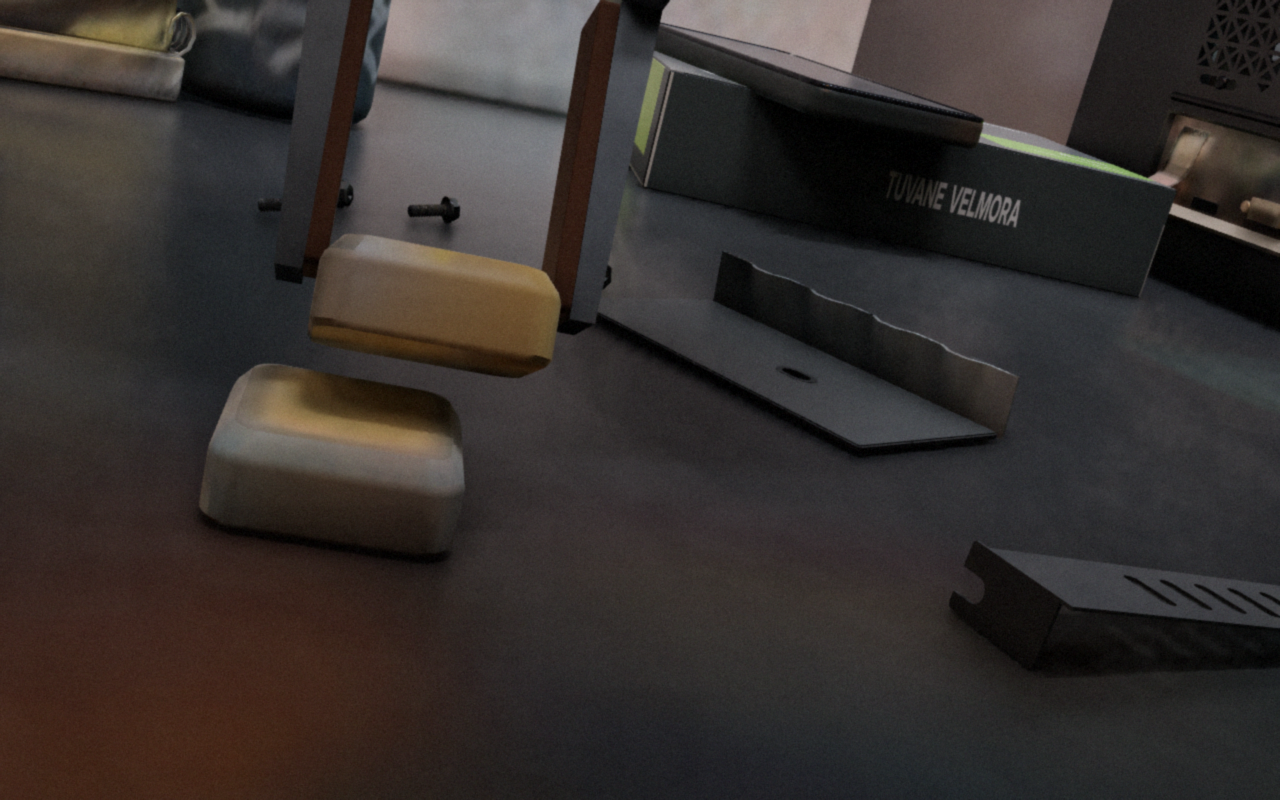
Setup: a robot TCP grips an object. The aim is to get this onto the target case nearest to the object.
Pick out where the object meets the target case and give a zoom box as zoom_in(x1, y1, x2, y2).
zoom_in(50, 80, 660, 690)
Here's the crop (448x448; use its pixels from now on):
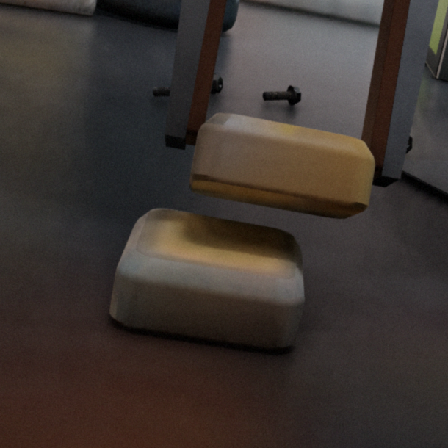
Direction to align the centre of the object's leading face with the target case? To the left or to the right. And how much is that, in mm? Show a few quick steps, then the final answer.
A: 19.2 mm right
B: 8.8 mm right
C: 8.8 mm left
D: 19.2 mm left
Lower end at (274, 201), target case at (219, 240)
Gap along the axis ≈ 6.8 mm
Pushed straight on, it lands at (267, 233)
Its miss has a component of 45.8 px to the right
Scale that way ≈ 5.23 px/mm
Offset = 45.8 / 5.23 = 8.8 mm
Final answer: C
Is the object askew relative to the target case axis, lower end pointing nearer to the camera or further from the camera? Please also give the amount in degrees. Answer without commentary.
Nearer, 22°
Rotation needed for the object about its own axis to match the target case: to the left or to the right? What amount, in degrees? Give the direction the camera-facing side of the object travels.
Left, 1°
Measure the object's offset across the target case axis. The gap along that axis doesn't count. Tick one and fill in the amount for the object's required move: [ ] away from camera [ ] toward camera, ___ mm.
Toward camera, 9.5 mm
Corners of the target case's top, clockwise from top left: (148, 202), (296, 229), (299, 282), (128, 253)
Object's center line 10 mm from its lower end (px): (282, 151)
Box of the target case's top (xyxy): [128, 202, 299, 282]
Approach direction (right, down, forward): [-0.23, 0.93, 0.28]
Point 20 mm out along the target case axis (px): (239, 139)
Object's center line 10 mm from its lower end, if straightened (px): (284, 152)
